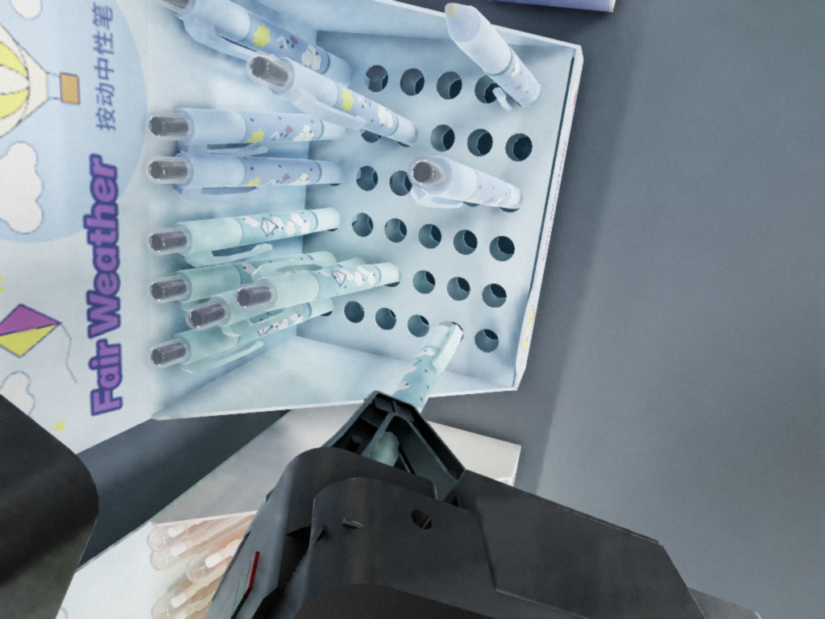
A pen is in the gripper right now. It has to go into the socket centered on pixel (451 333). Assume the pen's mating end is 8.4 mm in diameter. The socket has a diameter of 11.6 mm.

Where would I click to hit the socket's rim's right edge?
(463, 334)

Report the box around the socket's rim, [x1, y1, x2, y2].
[439, 321, 463, 345]

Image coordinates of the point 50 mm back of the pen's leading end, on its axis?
(423, 372)

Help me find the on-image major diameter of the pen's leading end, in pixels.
19 px

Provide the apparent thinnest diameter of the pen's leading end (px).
17 px

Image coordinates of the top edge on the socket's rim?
(451, 321)

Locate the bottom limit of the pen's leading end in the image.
(447, 337)

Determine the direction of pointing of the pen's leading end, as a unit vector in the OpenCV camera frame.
[0.23, -0.28, 0.93]

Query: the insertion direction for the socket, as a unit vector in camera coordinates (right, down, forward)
[0.31, -0.25, 0.92]

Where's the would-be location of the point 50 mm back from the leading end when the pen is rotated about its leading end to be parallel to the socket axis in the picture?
(411, 367)

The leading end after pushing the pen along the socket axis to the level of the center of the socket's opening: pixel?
(459, 316)

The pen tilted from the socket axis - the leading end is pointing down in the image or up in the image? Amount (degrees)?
up, 1.8°

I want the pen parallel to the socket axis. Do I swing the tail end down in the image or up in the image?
up

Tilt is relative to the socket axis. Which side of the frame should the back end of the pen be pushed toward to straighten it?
Left

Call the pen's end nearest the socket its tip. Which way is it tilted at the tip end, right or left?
left

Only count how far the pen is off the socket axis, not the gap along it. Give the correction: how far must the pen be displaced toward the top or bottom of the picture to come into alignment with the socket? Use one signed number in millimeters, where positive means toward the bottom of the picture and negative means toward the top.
+9 mm

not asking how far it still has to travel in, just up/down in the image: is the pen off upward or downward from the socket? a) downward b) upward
b
